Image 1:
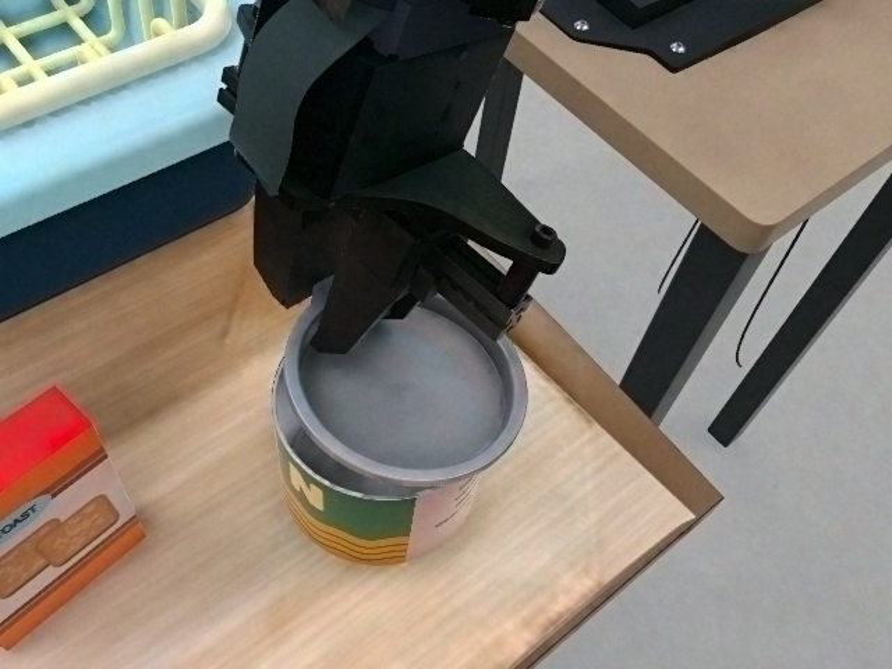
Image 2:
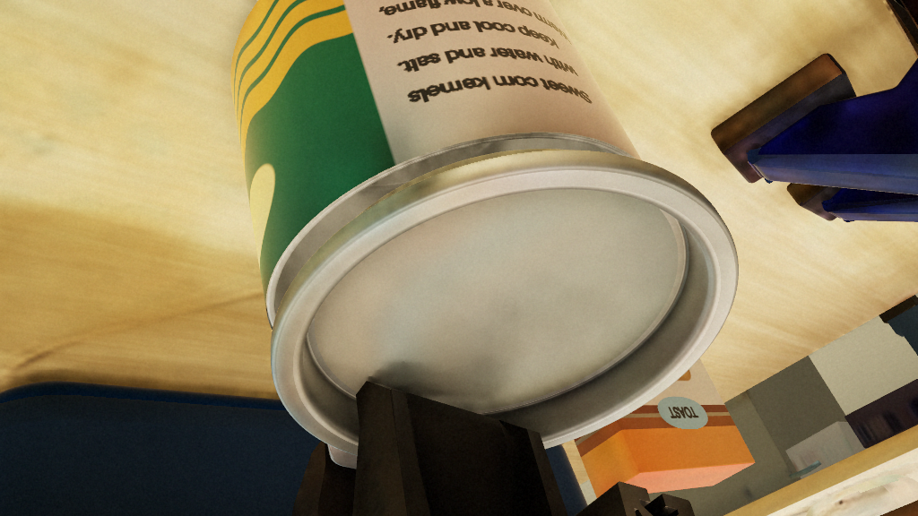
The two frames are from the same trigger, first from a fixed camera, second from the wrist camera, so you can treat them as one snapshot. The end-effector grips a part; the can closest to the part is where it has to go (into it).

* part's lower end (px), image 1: (402, 388)
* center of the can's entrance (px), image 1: (386, 395)
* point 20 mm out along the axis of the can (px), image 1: (389, 356)
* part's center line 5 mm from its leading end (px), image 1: (406, 378)
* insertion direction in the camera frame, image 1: [-0.10, 0.57, 0.82]
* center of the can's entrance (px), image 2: (470, 278)
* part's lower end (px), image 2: (498, 302)
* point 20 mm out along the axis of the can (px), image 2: (509, 389)
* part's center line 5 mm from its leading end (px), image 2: (506, 328)
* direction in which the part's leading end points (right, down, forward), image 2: [-0.20, -0.72, 0.67]
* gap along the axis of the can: 8.0 mm
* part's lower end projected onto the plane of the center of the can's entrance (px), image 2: (482, 260)
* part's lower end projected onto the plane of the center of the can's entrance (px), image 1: (401, 403)

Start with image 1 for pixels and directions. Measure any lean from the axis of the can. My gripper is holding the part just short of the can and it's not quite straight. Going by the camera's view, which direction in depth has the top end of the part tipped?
Away from the camera

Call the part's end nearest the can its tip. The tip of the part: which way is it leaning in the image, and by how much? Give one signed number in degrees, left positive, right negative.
9°

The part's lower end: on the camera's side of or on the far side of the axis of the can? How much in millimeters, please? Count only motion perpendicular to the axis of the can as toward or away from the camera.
camera's side, 2.3 mm

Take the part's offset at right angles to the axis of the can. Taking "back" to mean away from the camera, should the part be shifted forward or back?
back
